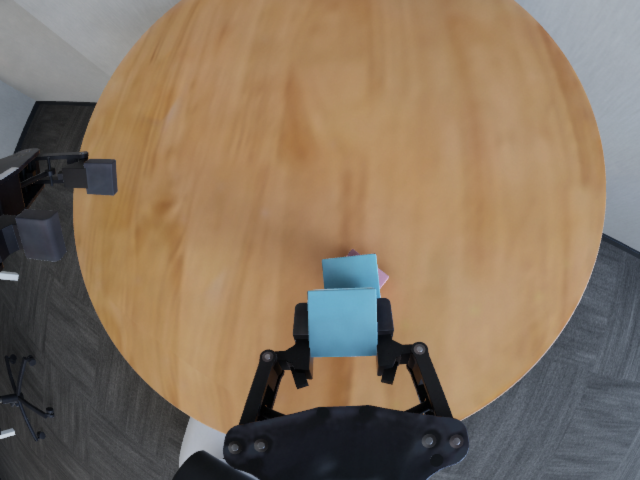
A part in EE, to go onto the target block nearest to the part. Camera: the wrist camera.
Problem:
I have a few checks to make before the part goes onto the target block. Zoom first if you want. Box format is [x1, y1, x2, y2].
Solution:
[260, 190, 490, 420]
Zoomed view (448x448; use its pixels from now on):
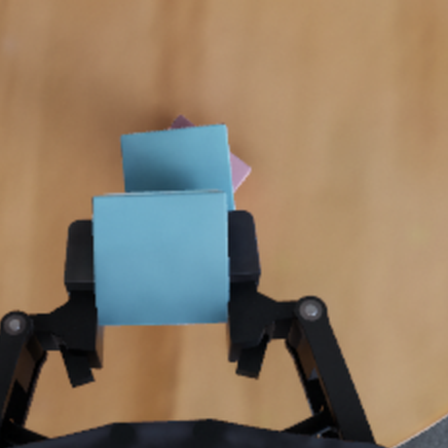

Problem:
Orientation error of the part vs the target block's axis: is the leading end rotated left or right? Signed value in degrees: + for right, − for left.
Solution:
-3.9

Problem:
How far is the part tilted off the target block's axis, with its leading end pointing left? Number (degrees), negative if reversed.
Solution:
3.9

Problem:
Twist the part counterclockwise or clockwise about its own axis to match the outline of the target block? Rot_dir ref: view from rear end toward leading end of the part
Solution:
counterclockwise

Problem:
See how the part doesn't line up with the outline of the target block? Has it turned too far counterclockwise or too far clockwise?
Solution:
clockwise

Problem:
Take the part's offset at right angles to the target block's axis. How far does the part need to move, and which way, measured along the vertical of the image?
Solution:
17.3 mm toward the top

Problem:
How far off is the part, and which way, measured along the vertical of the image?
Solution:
17.3 mm toward the bottom

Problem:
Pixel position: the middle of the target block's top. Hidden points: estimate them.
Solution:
(177, 182)

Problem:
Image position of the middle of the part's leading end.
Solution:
(164, 246)

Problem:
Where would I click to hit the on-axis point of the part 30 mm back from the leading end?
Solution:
(160, 260)

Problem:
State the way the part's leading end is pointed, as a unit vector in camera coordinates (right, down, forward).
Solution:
[0.10, 0.14, 0.99]

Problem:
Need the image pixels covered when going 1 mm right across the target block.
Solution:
3.6

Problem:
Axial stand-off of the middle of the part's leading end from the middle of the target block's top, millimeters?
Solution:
Hard to tell when looking along the axis: roughly 0 to 10 mm. A look from the side would help.

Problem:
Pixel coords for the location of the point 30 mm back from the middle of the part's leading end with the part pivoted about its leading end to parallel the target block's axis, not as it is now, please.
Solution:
(151, 260)

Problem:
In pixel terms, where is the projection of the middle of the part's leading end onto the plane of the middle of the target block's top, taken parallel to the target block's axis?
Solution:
(165, 244)

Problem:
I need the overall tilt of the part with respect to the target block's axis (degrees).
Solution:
3.9°
